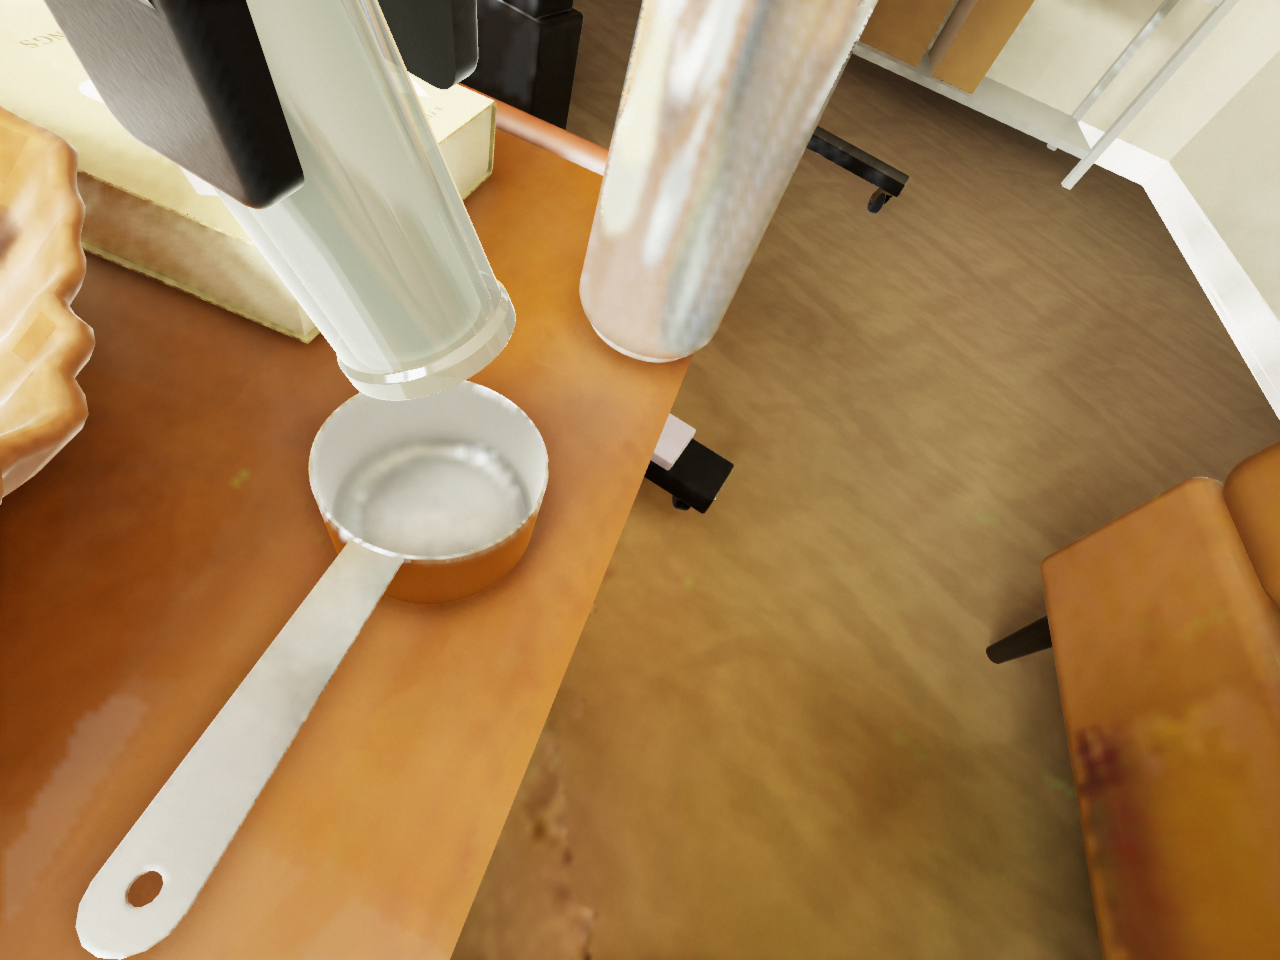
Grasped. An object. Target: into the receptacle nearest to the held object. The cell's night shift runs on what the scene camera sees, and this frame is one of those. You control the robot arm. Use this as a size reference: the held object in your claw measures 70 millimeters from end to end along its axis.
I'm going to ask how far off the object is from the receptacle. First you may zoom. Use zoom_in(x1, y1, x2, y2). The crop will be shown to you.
zoom_in(40, 0, 820, 780)
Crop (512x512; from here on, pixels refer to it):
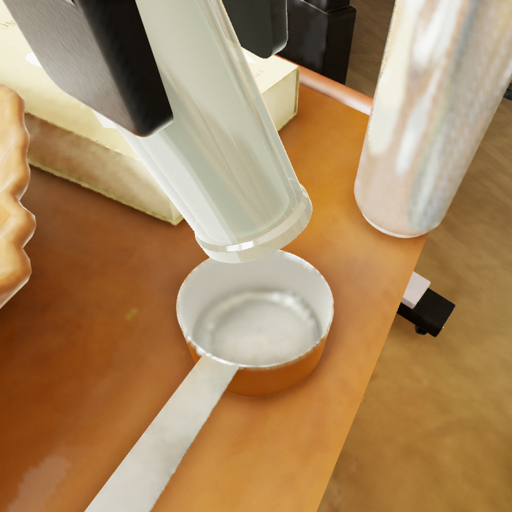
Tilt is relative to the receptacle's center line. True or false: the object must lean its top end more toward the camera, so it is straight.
True
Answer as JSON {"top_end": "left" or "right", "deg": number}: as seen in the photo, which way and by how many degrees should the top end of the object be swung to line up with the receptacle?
{"top_end": "right", "deg": 25}
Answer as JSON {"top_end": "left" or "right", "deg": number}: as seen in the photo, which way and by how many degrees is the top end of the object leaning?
{"top_end": "left", "deg": 25}
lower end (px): [257, 223]
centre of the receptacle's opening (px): [259, 300]
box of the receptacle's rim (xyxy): [178, 248, 331, 364]
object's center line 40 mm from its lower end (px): [170, 69]
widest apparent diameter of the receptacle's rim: 153 px
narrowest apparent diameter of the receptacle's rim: 117 px
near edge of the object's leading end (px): [254, 260]
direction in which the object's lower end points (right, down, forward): [0.18, 0.62, 0.77]
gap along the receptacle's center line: 38.0 mm
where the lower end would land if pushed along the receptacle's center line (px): [259, 300]
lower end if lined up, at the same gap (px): [258, 223]
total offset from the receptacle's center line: 0.2 mm
